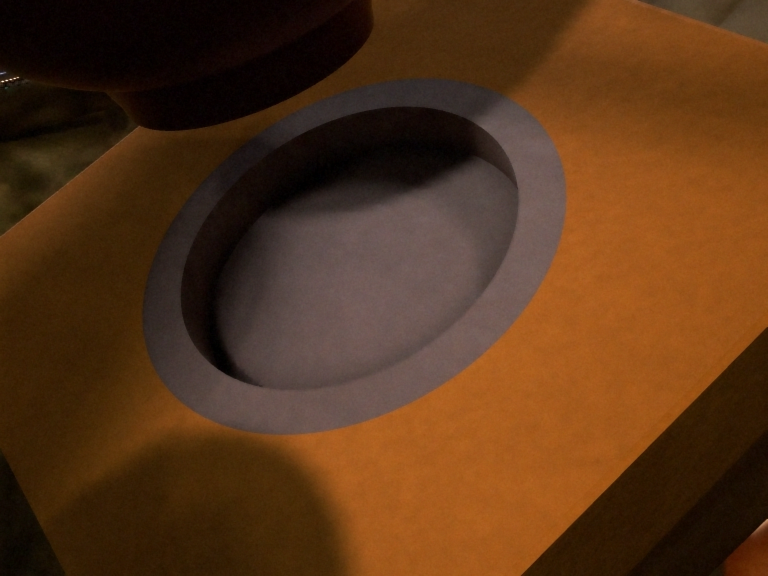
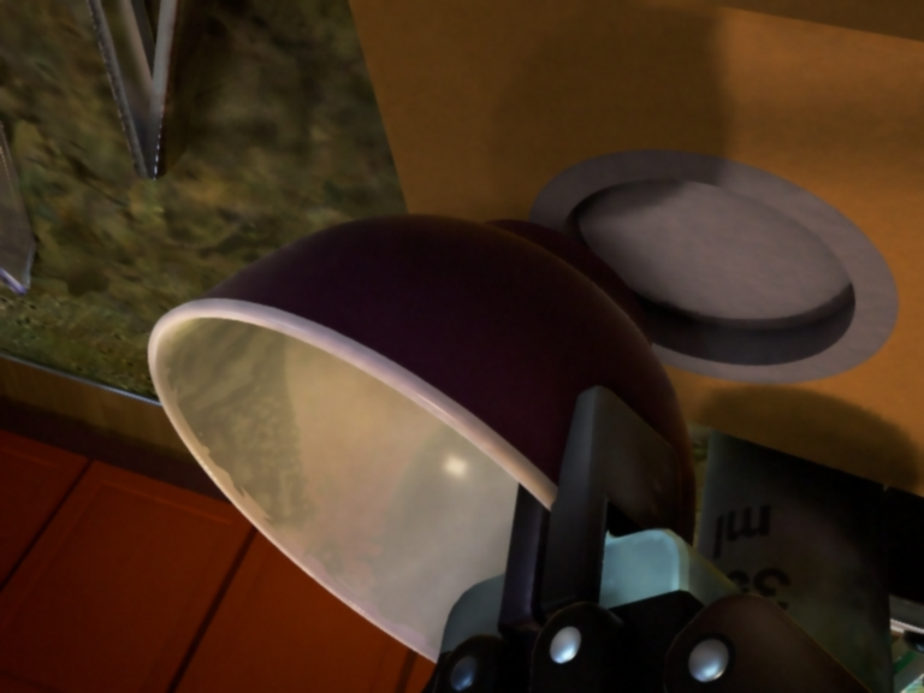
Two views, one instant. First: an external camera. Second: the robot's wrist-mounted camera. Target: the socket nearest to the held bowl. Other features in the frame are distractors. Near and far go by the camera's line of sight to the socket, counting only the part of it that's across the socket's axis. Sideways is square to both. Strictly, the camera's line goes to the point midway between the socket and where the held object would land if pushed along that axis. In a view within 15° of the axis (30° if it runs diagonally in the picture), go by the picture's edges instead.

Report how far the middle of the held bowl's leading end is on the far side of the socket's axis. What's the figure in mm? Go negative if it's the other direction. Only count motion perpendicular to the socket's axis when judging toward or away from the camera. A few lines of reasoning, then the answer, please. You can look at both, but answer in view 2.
View 2: leading end at (546, 311), socket at (698, 282)
View 1: leading end at (249, 59), socket at (341, 233)
Let g be the gap along the axis, d the offset away from view 2's camera, and s the offset to the right in view 2
s ≈ -29.5 mm
In view 2 it looks 16.8 mm out along the axis: 0.83 g + 0.56 d + 0.05 s = 16.8
In view 1 it looks 2.3 mm across the axis (right is positive): -1.0 d + 0.07 s = 2.3
Solving: g = 25.0 mm, d = -4.4 mm
=> -4.4

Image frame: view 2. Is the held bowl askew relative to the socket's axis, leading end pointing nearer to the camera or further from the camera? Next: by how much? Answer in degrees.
Further, 8°

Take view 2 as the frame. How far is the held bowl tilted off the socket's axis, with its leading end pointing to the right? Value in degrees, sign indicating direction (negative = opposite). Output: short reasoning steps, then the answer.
Leading end at (546, 311)
50 mm back along its center line: (424, 476)
If it were straight, that would be at (457, 508)
The difference has a component of 40.0 px to the left
At about 4.98 px/mm, that's 40.0 / 4.98 = 8.0 mm
Its tail end leans asin(8.0 / 50) = 9° that way, so its leading end points to the right
=> 9

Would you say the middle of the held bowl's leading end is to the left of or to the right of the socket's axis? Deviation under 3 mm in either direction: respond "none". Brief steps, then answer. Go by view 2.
Leading end at (546, 311), socket at (698, 282)
Gap along the axis ≈ 24.9 mm
Pushed straight in, it lands at (584, 227)
Its miss has a component of 125.9 px to the left
Scale that way ≈ 4.26 px/mm
Offset = 125.9 / 4.26 = 29.6 mm
=> Left

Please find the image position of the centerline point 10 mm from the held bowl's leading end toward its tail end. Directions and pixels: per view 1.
(228, 11)

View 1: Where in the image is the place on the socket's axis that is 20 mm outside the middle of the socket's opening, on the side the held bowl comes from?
(297, 161)

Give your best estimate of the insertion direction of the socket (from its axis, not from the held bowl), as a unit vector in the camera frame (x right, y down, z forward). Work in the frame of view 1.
[0.35, 0.60, 0.72]

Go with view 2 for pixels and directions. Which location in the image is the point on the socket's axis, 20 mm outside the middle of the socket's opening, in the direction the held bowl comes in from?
(672, 351)

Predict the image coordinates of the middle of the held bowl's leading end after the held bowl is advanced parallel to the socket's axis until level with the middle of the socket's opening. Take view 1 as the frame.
(302, 148)

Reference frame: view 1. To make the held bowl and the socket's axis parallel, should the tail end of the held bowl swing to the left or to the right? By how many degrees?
Left, 7°
